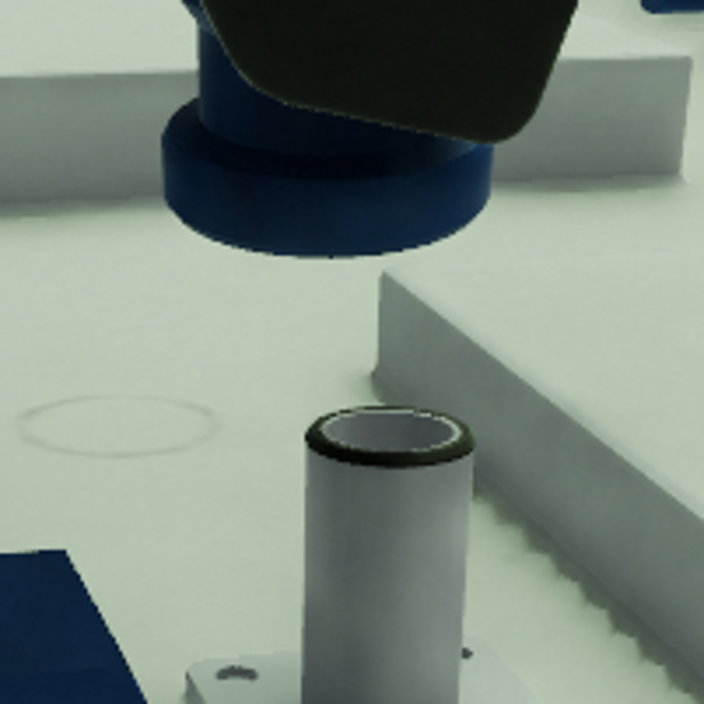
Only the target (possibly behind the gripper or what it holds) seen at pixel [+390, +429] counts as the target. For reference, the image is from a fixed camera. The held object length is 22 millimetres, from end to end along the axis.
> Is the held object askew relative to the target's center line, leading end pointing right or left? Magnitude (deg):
1 degree right

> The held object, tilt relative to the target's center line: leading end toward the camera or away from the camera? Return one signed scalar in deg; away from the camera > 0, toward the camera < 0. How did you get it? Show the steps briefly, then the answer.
If it were straight, the held object would be seen about 79° from end-on
It's seen about 71° from end-on
Its back end leans 79 - 71 = 8° toward the camera, so its leading end points away from the camera
Answer: 8

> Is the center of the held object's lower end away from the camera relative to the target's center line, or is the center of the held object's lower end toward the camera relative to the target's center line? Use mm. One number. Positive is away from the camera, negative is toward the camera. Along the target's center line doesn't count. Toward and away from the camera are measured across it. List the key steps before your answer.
Leading end at x=326, y=201, target at x=390, y=429
Gap along the axis ≈ 11.2 mm
Pushed straight on, it lands at x=321, y=446
Its miss has a component of 18.5 px toward the camera
Scale that way ≈ 6.36 px/mm
Offset = 18.5 / 6.36 = 2.9 mm
Answer: -2.9
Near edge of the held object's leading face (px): x=322, y=263
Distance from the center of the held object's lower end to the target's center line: 4.4 mm
